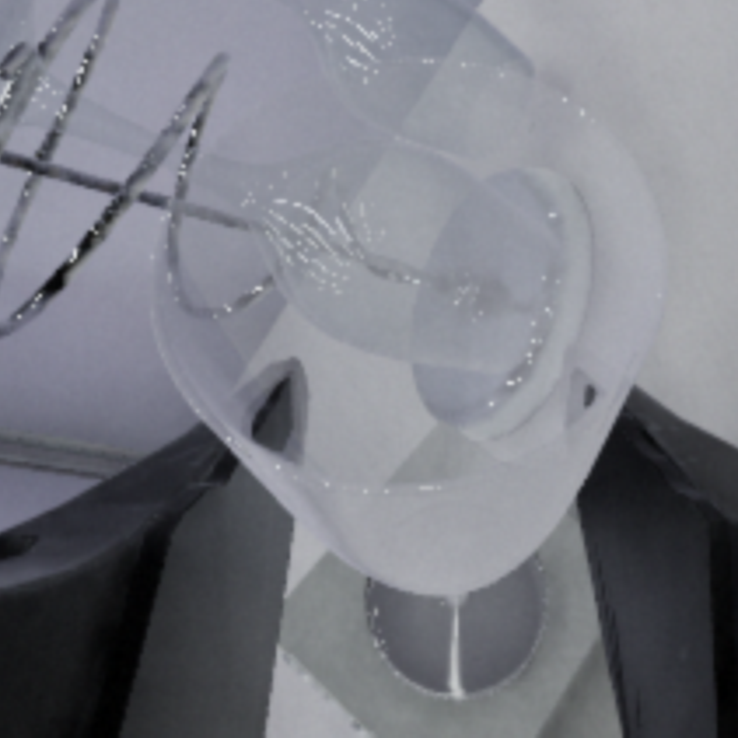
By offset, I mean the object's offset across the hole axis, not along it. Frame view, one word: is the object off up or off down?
down
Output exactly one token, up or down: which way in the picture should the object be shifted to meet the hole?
up
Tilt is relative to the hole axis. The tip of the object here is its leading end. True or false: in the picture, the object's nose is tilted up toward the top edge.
True
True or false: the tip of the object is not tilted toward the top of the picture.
False
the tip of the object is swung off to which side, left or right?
right
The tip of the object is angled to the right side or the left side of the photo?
It is angled to the right side.
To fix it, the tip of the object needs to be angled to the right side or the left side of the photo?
It needs to be angled to the left side.
